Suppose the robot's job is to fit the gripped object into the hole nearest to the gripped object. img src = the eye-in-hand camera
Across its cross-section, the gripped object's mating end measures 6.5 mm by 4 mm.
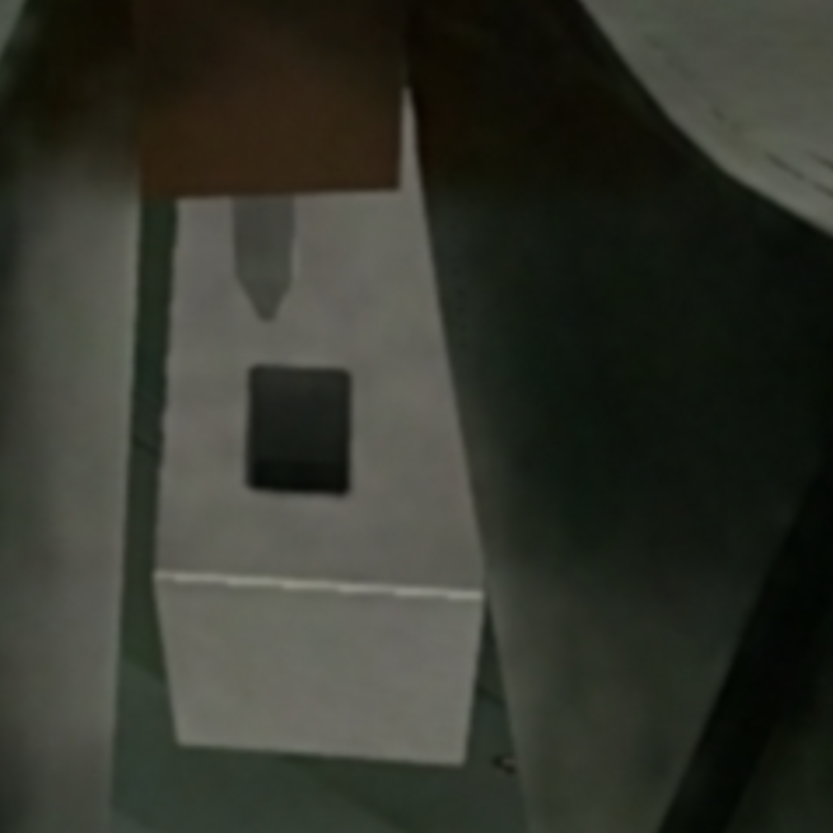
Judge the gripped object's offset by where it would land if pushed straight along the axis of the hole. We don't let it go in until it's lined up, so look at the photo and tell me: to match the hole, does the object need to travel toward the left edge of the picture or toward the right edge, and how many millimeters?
Toward the right edge, 2.0 mm
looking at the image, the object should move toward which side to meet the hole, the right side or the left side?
the right side
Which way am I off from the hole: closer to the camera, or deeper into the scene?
Closer to the camera.
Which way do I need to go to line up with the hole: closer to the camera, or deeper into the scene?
Deeper into the scene.
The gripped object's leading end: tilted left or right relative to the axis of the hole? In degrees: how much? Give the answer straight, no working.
0 deg
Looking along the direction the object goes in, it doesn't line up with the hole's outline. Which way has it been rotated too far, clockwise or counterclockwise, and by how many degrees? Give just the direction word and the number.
counterclockwise 5
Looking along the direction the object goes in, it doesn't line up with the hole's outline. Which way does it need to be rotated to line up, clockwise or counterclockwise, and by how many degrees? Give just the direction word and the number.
clockwise 5
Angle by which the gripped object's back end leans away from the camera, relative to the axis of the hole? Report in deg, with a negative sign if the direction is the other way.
5
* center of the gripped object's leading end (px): (266, 299)
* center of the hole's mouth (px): (298, 428)
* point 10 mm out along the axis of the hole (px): (296, 369)
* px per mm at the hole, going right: 12.3
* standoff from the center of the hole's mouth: 31.3 mm
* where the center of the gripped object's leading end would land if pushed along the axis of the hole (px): (275, 496)
